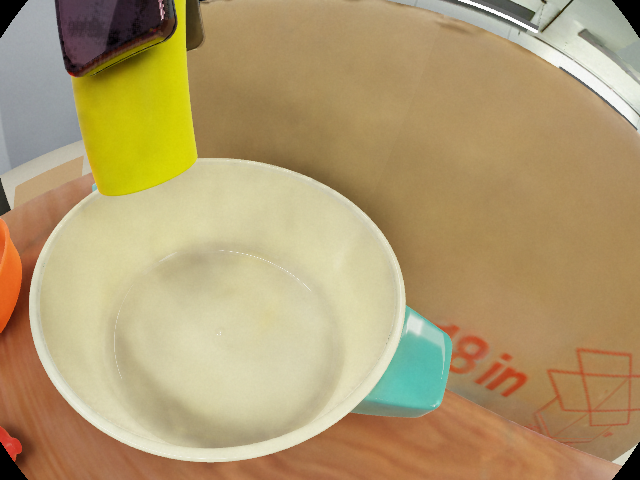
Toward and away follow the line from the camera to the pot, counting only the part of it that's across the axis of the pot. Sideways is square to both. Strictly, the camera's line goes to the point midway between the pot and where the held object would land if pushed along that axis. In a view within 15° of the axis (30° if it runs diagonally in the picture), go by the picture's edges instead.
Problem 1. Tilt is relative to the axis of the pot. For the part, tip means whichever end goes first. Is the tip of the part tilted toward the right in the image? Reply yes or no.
yes
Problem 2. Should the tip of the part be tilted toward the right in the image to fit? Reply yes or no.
no
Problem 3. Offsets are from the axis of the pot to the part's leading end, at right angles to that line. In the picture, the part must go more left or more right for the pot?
More right
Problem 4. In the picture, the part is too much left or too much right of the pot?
Too much left
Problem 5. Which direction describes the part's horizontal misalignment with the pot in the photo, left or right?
Left
